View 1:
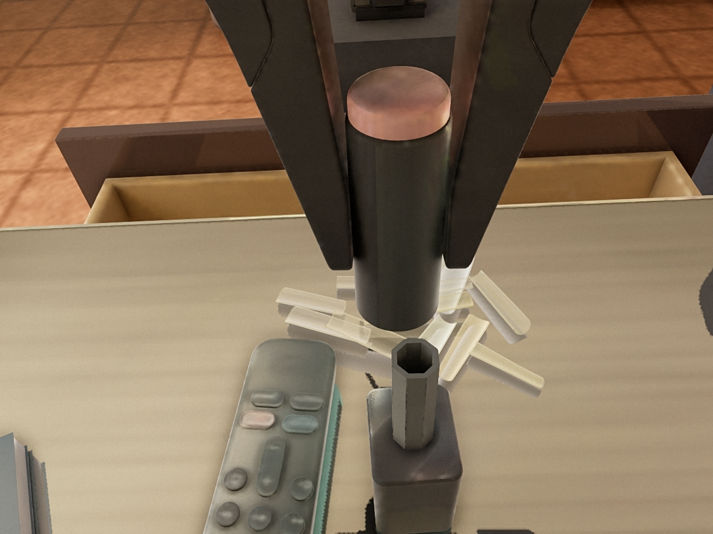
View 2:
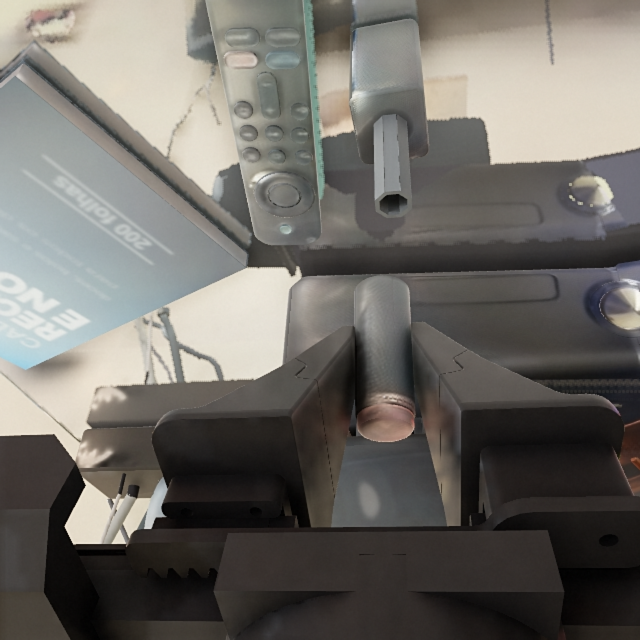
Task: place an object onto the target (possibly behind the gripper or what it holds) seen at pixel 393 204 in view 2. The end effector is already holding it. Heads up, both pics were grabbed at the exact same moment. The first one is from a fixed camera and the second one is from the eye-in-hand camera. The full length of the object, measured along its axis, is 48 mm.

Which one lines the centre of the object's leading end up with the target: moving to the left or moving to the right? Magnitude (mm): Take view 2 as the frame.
4.6 mm right
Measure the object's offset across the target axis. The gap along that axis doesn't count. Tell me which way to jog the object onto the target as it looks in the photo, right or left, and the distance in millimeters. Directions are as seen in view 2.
Right, 4.6 millimeters
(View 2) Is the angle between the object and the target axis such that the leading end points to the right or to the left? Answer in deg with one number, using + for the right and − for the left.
0
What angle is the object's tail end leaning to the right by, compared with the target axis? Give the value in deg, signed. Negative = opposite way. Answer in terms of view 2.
0
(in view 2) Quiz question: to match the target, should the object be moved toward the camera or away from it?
Toward it
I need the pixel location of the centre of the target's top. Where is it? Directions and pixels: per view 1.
(415, 357)
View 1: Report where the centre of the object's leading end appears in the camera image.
(397, 298)
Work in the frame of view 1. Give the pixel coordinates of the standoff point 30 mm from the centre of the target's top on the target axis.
(418, 279)
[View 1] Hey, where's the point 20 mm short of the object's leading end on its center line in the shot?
(397, 226)
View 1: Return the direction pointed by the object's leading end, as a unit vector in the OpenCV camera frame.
[0.05, 0.69, 0.72]
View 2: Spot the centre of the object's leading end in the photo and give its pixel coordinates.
(381, 293)
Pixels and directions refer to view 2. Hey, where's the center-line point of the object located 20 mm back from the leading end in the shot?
(383, 346)
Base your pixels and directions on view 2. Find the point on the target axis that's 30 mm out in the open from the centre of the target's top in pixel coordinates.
(396, 274)
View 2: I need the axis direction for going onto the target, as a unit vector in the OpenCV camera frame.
[0.04, -0.82, 0.58]
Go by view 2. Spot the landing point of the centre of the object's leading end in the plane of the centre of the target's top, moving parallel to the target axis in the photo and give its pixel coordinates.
(380, 219)
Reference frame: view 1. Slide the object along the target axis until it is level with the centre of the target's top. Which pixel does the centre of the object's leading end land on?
(397, 380)
